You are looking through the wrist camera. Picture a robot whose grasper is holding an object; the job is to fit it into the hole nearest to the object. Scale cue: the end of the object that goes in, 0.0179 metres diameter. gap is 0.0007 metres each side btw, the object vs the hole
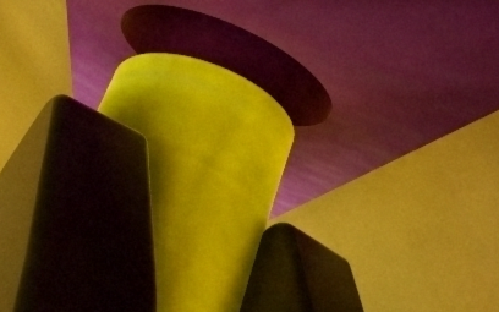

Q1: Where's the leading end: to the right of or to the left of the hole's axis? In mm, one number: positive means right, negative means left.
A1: -0.3

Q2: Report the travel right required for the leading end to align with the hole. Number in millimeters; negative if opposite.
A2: +0.3

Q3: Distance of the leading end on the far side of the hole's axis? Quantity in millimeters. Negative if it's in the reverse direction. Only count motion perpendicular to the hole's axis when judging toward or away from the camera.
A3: +0.2

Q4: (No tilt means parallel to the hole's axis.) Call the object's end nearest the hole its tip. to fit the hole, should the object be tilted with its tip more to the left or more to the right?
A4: right

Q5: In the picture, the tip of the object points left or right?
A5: left

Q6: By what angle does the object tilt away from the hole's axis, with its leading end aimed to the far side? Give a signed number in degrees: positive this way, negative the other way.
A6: +8.9
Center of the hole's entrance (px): (224, 70)
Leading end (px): (203, 108)
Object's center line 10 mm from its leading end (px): (161, 214)
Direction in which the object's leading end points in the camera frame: [0.35, -0.90, 0.26]
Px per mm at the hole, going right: 11.9
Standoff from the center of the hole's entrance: 3.7 mm
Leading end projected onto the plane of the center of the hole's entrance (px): (221, 70)
